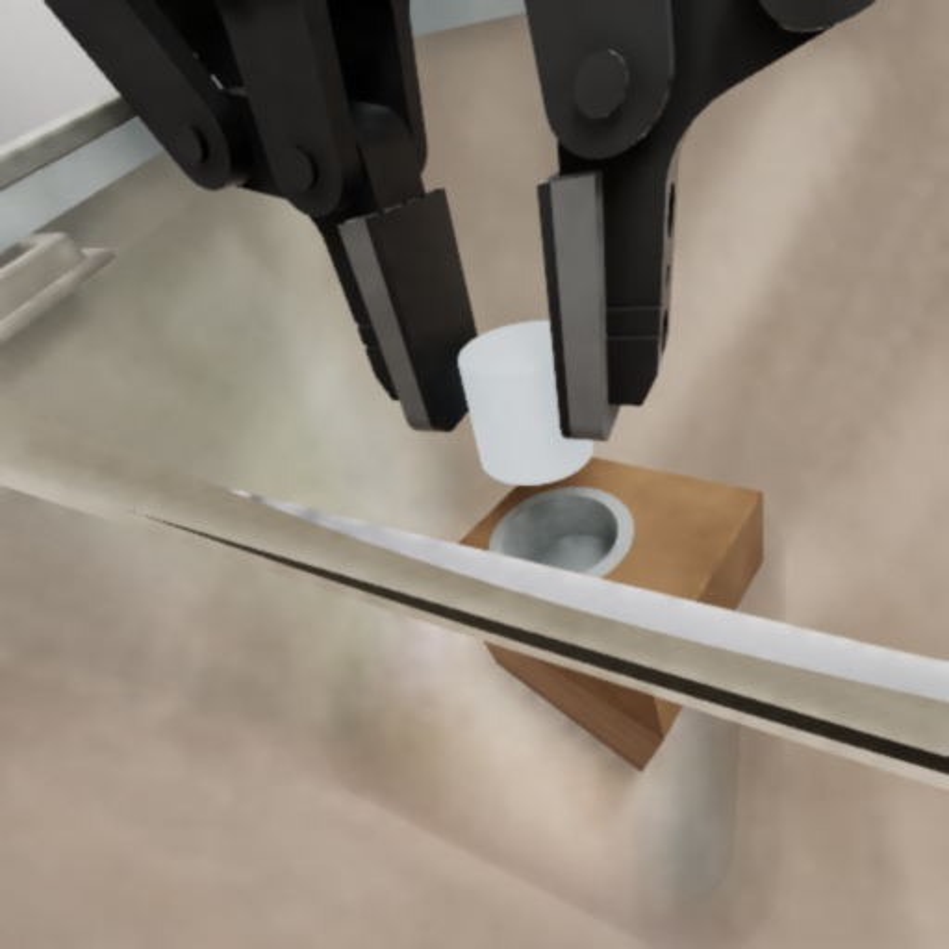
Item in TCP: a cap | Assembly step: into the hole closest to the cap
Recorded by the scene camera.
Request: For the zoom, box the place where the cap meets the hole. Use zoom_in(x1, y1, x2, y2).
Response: zoom_in(350, 330, 720, 700)
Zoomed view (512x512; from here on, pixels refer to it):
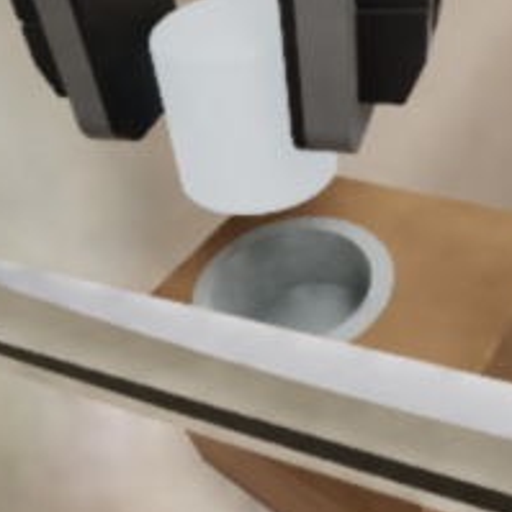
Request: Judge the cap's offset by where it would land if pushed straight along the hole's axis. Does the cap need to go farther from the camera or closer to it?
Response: Closer to the camera, by 1.9 mm.
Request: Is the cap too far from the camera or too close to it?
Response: Too far from the camera, by 1.9 mm.
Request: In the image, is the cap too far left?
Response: No
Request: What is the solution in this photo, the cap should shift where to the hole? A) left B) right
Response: A
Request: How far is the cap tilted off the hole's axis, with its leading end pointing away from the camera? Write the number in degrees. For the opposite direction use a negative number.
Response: +1.1
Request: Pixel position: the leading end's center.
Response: (257, 168)
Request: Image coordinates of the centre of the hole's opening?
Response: (288, 281)
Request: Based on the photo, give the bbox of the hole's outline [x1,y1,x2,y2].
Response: [211, 229, 371, 345]
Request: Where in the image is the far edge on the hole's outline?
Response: (272, 234)
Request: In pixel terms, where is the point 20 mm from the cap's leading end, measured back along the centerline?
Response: (239, 45)
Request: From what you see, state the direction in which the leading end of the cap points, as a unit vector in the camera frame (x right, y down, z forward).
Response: [0.20, 0.80, 0.56]
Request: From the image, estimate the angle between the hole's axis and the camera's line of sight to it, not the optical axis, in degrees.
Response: 47.3°
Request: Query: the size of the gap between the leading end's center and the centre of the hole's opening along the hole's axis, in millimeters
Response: 22.3 mm
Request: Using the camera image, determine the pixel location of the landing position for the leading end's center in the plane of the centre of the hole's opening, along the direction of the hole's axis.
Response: (292, 272)
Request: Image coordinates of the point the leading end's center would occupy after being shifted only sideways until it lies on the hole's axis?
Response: (252, 176)
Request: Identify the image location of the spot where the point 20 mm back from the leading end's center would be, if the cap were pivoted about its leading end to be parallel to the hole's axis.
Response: (219, 50)
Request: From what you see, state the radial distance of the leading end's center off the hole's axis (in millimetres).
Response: 2.2 mm
